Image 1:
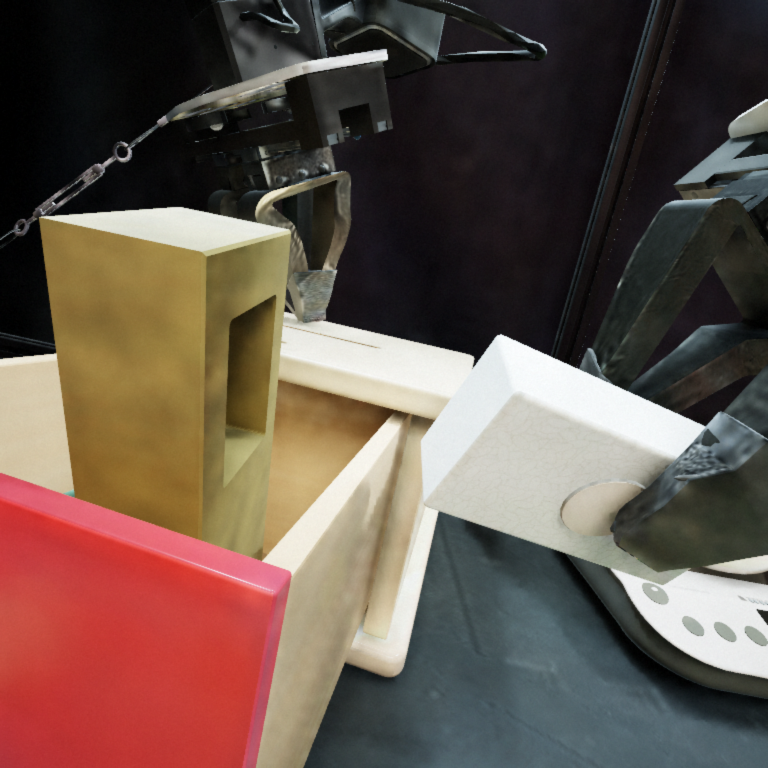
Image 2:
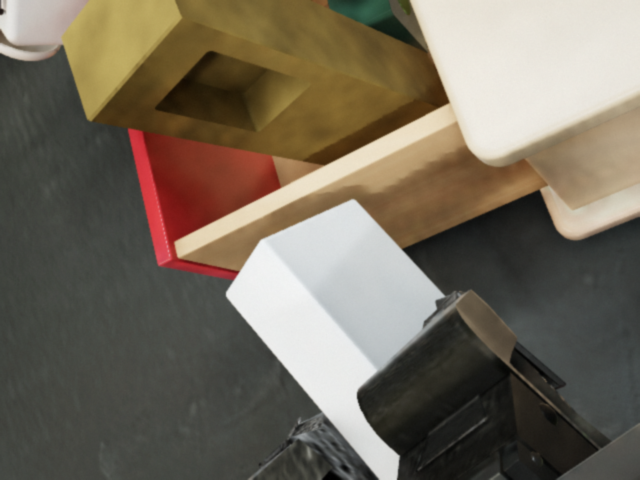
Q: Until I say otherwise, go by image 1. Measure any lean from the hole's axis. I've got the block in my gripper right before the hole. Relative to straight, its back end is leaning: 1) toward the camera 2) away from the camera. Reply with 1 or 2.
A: 2
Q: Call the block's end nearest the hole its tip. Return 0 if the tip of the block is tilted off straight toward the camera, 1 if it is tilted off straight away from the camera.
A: 0
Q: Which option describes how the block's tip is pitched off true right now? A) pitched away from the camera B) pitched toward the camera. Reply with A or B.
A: B
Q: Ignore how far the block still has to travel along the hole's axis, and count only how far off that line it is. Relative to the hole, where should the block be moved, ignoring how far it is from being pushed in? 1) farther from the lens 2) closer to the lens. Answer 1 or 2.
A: 1
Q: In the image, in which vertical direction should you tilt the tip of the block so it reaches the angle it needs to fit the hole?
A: Down
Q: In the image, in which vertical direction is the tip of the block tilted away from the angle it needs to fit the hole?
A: Up
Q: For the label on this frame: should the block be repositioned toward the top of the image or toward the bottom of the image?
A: Bottom
